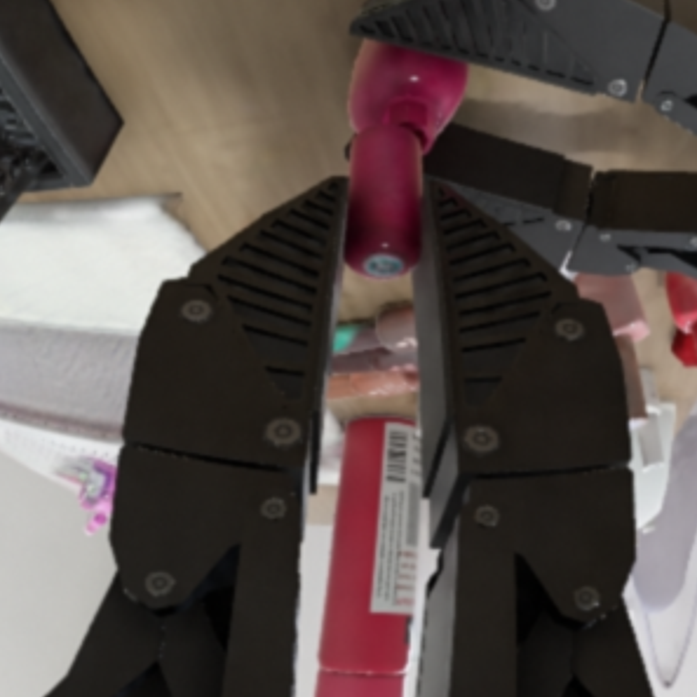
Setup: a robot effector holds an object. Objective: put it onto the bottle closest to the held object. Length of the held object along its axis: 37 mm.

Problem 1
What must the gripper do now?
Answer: Move the object 5.8 mm to the right and 0.8 mm nearer to the camera. Then slide it straight on.
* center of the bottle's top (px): [408, 141]
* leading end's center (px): [385, 147]
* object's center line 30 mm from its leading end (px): [382, 242]
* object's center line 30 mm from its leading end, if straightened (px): [381, 240]
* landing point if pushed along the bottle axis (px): [385, 143]
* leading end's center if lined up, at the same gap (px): [408, 145]
